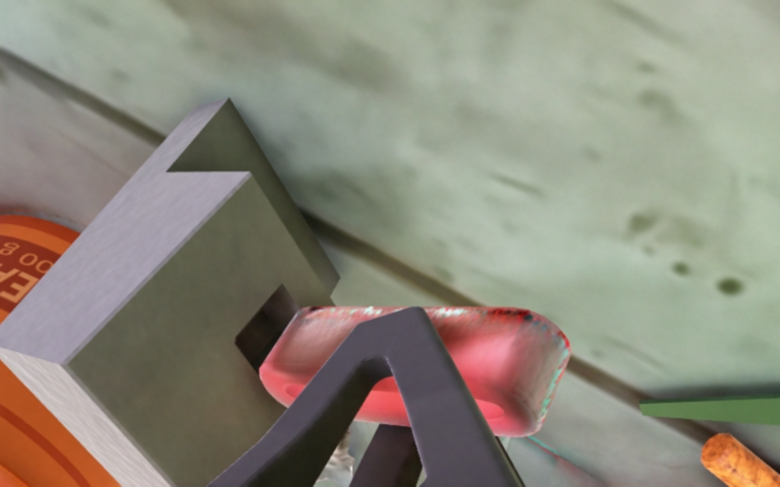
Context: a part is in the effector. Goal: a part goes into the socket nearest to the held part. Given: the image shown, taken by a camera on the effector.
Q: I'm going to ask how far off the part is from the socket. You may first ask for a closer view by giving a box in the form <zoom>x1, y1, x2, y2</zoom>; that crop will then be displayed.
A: <zoom>190, 147, 530, 487</zoom>
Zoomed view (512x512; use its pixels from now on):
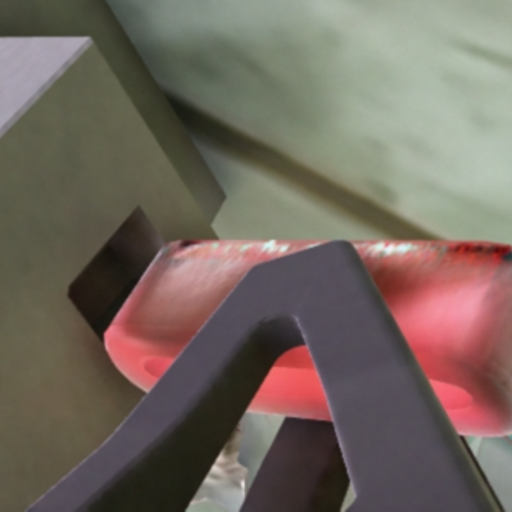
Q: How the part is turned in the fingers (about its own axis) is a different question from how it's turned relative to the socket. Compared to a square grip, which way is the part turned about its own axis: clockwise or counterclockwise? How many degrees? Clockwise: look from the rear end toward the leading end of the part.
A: counterclockwise, 1°
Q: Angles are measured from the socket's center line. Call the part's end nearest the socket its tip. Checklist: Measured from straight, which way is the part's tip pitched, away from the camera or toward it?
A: The tip is pitched 3° toward the camera.
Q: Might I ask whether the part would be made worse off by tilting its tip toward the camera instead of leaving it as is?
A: Yes
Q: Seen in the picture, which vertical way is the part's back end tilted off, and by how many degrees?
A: Up, 6°
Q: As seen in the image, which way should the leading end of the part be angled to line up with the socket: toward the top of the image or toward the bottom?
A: top
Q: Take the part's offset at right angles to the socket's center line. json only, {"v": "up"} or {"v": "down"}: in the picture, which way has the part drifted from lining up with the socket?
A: {"v": "down"}
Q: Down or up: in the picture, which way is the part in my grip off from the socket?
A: down
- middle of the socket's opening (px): (132, 290)
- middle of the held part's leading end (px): (140, 322)
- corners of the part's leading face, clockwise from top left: (152, 257), (184, 301), (129, 388), (93, 344)
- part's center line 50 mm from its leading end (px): (432, 338)
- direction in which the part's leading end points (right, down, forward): [-0.79, 0.04, 0.61]
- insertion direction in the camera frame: [-0.74, -0.05, 0.67]
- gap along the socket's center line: 2.7 mm
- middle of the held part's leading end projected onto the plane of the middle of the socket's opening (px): (128, 319)
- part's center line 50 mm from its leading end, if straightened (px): (413, 379)
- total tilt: 7°
